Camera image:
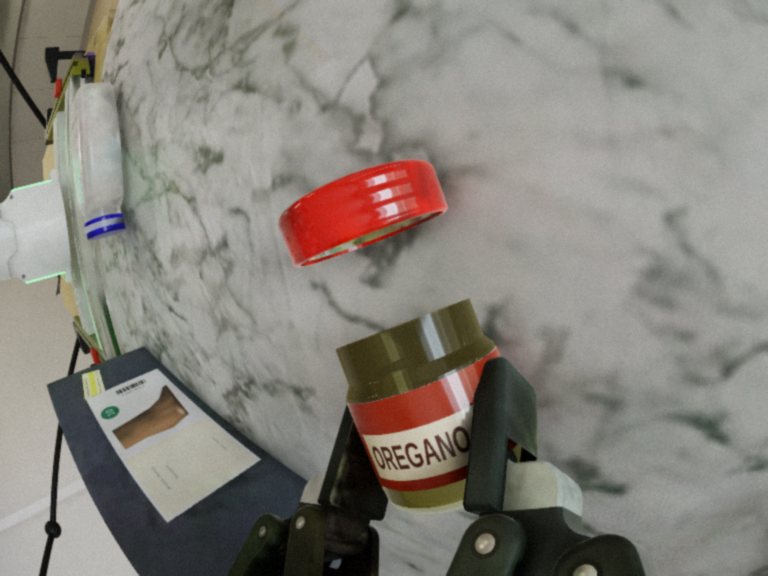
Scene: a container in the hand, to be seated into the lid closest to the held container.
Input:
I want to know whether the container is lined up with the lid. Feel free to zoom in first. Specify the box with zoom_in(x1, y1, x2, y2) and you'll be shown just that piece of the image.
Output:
zoom_in(180, 166, 590, 576)
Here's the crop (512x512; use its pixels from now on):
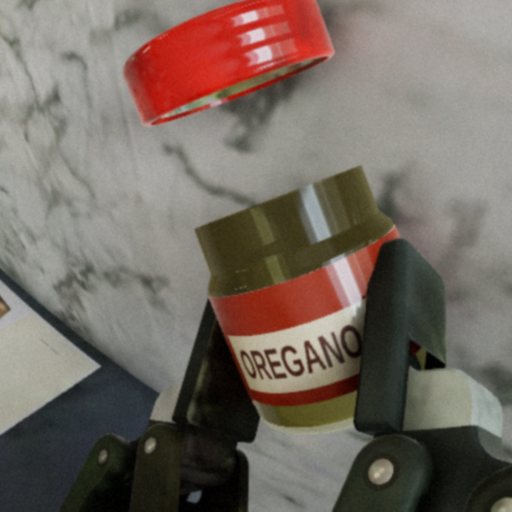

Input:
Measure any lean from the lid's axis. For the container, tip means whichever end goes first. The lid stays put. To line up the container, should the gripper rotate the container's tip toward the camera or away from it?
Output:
Rotate the tip 11° toward the camera.

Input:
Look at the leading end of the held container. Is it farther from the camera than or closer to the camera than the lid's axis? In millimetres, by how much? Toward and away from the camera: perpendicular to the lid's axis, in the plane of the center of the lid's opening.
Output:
Hard to tell from this view: somewhere between 9.0 mm closer and 7.0 mm farther. I'd look again from closer, or from another side.

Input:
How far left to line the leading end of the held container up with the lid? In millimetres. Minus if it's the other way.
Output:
-0.5

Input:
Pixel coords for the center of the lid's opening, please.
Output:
(239, 90)

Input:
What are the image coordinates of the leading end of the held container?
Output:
(277, 197)

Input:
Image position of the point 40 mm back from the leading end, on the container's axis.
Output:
(338, 356)

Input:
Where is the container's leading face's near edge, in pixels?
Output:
(276, 195)

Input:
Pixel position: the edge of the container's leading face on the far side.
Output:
(278, 198)

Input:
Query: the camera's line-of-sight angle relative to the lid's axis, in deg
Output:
86 deg

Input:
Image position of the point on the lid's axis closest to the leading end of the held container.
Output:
(280, 199)

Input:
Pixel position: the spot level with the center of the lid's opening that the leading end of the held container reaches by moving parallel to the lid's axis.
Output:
(237, 92)

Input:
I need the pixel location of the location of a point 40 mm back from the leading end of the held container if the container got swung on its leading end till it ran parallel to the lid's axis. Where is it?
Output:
(333, 344)
